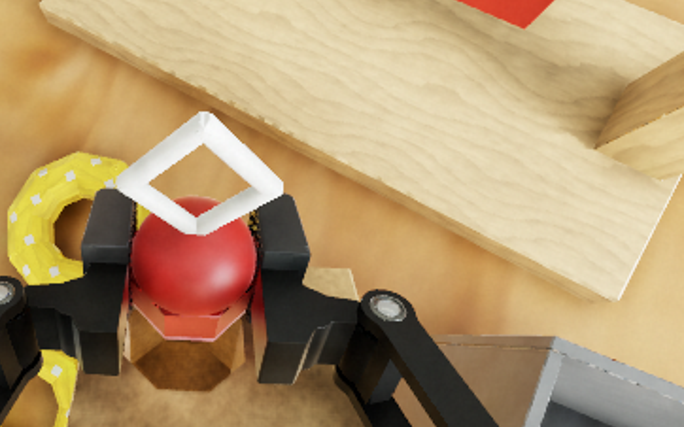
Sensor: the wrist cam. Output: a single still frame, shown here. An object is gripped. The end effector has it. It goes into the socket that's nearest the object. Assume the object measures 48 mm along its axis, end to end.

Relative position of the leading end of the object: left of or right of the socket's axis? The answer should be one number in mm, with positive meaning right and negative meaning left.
0.4

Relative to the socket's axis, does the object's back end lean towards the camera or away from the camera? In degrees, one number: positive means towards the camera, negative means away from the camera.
16

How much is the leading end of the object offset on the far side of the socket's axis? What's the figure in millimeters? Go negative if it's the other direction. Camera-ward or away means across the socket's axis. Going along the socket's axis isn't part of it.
8.3
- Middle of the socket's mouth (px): (184, 337)
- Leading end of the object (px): (190, 287)
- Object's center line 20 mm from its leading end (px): (194, 238)
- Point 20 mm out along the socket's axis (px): (190, 269)
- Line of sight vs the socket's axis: 34 degrees
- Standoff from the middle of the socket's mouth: 5.2 mm
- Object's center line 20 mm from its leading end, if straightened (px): (197, 213)
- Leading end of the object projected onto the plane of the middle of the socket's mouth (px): (189, 303)
